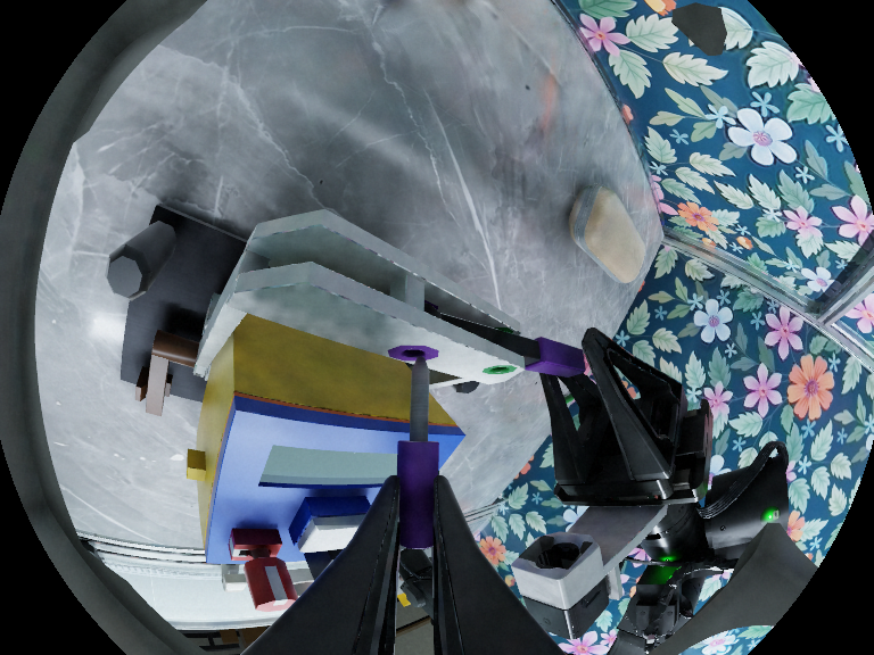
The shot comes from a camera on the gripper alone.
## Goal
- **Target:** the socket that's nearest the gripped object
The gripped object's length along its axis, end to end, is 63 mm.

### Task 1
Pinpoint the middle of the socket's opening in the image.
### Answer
[413, 353]

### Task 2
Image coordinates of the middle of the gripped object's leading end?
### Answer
[420, 356]

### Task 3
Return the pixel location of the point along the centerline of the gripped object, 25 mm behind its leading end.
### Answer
[418, 431]

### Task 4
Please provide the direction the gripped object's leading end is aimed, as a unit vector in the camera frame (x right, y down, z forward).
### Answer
[0.02, -0.94, 0.33]

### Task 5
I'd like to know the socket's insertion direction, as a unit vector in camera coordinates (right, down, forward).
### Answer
[-0.01, -0.92, 0.39]

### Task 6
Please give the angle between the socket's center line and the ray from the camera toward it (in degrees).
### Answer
72°

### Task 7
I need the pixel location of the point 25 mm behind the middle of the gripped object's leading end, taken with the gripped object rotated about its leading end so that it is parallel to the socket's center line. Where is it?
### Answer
[420, 431]

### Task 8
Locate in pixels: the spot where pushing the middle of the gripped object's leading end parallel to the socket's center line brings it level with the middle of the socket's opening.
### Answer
[420, 353]

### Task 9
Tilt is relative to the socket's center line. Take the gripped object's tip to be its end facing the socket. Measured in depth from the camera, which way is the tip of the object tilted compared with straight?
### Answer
Toward the camera

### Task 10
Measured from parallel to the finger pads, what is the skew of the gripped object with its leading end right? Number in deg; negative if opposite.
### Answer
0

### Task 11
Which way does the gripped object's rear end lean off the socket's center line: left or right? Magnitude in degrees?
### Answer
left, 1°

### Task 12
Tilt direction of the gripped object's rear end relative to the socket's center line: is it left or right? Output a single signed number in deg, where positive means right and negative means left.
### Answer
-1

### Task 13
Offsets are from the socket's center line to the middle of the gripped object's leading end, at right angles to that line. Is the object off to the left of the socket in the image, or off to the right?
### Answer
It's off to the right.

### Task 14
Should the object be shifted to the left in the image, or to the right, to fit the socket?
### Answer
It should be shifted to the left.

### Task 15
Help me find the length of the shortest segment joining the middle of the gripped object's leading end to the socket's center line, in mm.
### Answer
2.6 mm
